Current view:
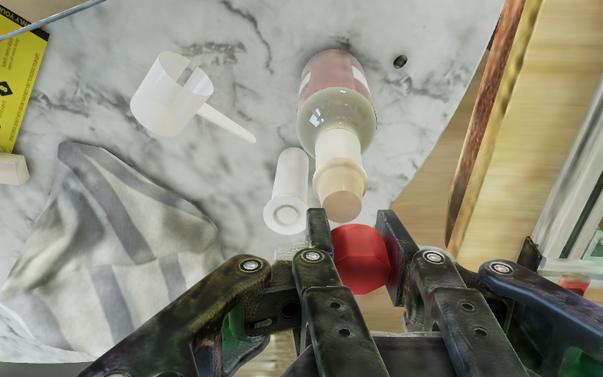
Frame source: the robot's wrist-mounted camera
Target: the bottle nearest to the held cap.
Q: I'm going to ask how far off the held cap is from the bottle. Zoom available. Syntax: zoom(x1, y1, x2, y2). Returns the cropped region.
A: zoom(240, 120, 410, 290)
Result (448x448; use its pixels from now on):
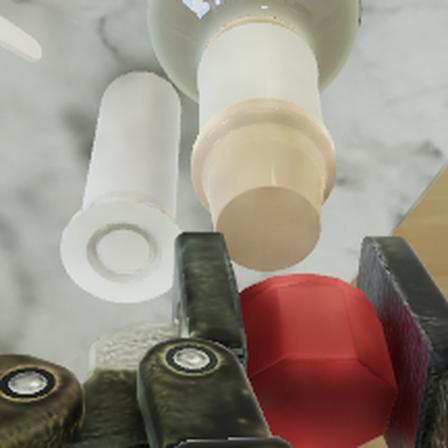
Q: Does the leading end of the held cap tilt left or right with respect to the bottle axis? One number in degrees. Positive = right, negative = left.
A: -3
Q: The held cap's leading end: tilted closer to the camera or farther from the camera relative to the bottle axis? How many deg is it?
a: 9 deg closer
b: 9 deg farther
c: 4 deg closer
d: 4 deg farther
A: a
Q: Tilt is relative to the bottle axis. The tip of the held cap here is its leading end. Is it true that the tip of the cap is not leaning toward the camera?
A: No
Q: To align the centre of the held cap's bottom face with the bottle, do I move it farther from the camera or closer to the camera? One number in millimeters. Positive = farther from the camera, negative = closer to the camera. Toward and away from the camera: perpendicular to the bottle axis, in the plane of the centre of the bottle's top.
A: 1
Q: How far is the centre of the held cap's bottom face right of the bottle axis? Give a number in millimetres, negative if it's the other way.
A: 3
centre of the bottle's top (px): x=267, y=230
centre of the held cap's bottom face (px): x=295, y=329
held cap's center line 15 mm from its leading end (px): x=308, y=413
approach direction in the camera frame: [0.04, -0.54, 0.84]
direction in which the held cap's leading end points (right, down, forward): [-0.03, -0.66, 0.75]
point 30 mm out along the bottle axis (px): x=276, y=351
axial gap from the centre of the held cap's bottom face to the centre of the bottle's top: 26 mm
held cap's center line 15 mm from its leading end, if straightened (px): x=302, y=402
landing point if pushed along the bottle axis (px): x=285, y=226
